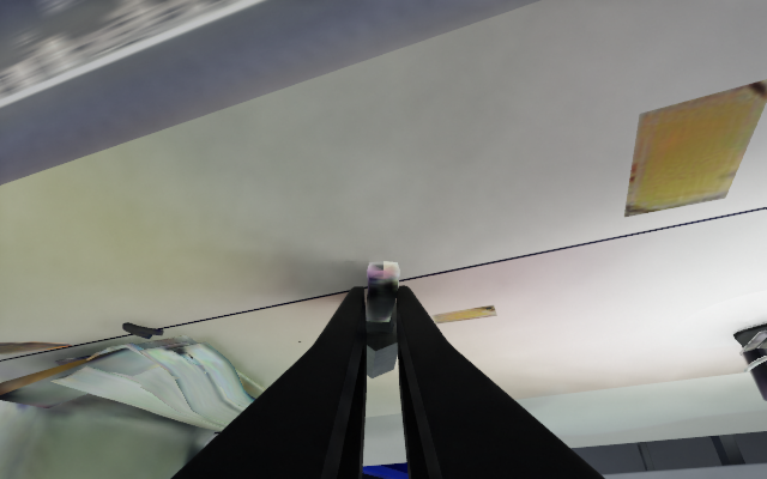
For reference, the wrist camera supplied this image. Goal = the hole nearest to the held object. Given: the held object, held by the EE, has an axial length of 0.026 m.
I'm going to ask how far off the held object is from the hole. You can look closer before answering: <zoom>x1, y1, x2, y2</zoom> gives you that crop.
<zoom>340, 260, 460, 380</zoom>
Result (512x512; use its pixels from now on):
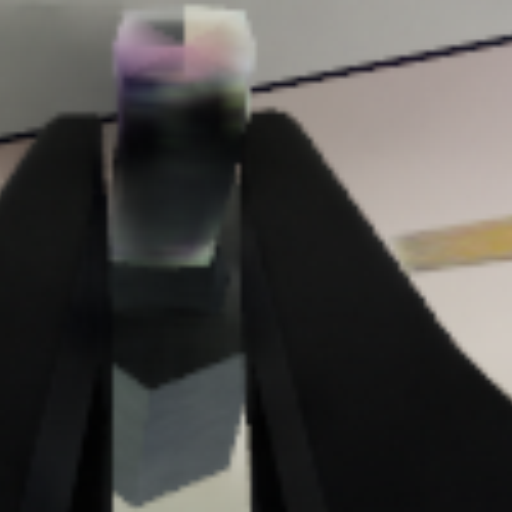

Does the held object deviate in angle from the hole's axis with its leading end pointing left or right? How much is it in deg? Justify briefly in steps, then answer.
Leading end at x=160, y=234
20 mm back along its center line: x=178, y=94
If it were straight, that would be at x=178, y=88
The difference has a component of 0.8 px right
At about 17.73 px/mm, that's 0.8 / 17.73 = 0.0 mm
Its rear end leans asin(0.0 / 20) = 0° that way
Answer: 0°

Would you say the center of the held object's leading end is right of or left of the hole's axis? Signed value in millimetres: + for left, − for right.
0.5

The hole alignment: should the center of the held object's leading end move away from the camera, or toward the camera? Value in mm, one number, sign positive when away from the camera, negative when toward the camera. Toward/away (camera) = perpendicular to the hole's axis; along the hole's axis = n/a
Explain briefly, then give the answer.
Leading end at x=160, y=234, hole at x=163, y=279
Gap along the axis ≈ 1.5 mm
Pushed straight in, it lands at x=159, y=244
Its miss has a component of 34.4 px away from the camera
Scale that way ≈ 14.24 px/mm
Offset = 34.4 / 14.24 = 2.4 mm
Answer: -2.4

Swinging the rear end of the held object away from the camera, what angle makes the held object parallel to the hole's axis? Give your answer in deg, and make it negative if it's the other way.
1

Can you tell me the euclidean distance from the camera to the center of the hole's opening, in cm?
12.6 cm

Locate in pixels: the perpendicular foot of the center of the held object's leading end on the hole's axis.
x=164, y=270
